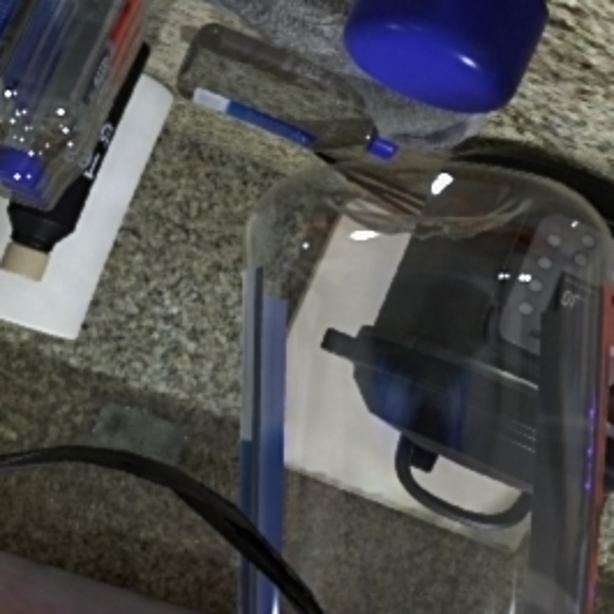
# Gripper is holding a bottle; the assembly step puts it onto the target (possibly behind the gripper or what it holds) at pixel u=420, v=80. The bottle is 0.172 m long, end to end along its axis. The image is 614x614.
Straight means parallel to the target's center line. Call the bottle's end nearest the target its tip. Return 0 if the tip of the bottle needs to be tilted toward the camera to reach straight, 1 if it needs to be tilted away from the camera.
0
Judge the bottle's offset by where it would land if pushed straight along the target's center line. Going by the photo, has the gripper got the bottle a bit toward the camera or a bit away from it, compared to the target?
A bit away from the camera, 13.1 mm.
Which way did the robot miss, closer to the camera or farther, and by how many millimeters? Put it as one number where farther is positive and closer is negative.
+13.1 mm
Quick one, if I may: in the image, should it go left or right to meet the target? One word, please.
left
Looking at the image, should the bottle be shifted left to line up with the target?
Yes
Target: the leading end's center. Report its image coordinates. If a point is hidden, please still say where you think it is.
(425,192)
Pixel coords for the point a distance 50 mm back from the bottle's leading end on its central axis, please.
(417,468)
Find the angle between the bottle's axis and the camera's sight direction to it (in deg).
76.1 degrees
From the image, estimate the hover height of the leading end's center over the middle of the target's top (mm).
15.2 mm
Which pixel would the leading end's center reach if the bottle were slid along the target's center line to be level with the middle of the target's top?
(455,120)
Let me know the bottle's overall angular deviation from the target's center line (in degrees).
20.6 degrees
